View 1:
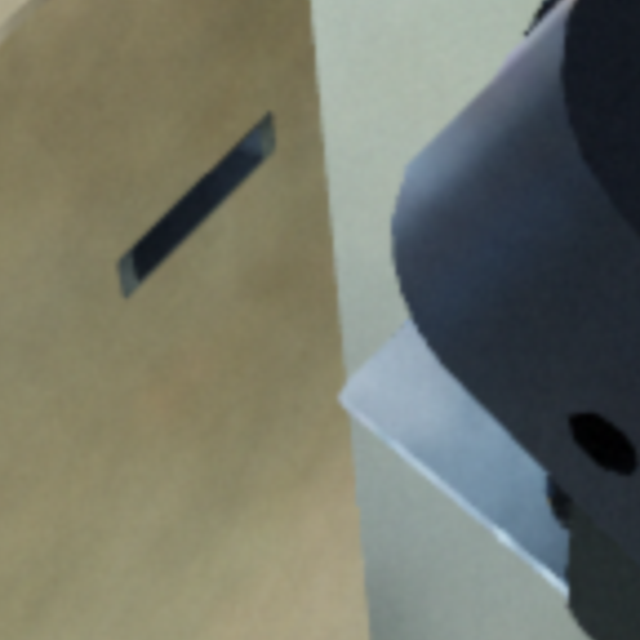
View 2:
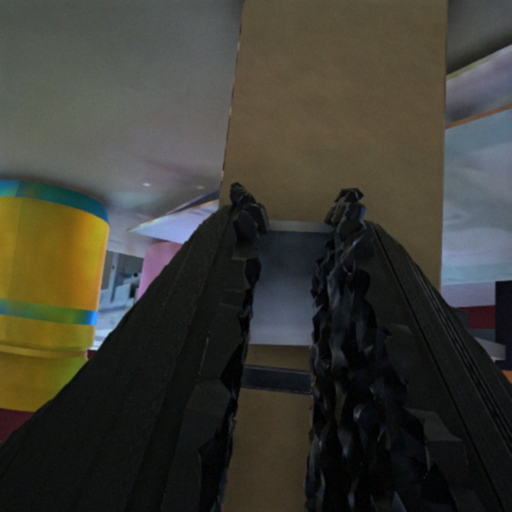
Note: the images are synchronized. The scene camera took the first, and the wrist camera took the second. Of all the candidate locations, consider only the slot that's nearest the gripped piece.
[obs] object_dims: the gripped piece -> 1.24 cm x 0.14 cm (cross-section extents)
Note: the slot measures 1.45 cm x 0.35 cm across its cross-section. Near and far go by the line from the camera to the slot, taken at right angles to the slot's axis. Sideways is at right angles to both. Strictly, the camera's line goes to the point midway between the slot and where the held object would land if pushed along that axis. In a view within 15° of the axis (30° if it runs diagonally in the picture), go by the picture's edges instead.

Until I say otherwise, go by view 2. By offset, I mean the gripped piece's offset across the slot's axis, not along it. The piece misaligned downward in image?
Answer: No

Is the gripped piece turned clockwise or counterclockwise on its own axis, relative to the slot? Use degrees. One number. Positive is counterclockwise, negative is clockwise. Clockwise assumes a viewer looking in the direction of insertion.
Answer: 5

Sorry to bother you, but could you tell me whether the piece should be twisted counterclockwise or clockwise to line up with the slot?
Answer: Clockwise

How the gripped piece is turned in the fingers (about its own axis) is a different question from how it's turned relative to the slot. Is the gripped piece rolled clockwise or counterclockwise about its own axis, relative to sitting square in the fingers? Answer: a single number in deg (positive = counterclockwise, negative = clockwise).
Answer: 6

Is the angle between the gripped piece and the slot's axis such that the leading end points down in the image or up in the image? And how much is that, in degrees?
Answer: 19 deg down
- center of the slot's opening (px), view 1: [198, 204]
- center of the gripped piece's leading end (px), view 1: [392, 336]
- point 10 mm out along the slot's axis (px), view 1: [312, 267]
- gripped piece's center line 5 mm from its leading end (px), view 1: [450, 384]
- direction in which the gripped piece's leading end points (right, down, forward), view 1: [-0.70, -0.59, 0.40]
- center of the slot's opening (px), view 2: [277, 379]
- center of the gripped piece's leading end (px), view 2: [272, 340]
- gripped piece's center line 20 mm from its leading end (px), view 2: [286, 277]
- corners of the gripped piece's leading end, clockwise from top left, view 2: [232, 335], [311, 337], [312, 346], [232, 344]
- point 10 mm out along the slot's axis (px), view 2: [279, 379]
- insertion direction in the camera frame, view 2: [0.00, 0.23, 0.97]
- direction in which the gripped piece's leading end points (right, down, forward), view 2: [-0.06, 0.53, 0.85]
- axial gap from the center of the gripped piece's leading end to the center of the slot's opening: 15 mm
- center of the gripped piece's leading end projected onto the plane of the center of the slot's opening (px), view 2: [270, 347]
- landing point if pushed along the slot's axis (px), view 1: [221, 240]

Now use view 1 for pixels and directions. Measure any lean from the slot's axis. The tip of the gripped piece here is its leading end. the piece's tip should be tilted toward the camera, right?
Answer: no

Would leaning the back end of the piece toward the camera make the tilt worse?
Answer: No

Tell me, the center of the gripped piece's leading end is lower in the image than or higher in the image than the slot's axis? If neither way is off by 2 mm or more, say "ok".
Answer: ok

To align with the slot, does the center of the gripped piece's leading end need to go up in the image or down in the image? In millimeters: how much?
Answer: 2 mm up
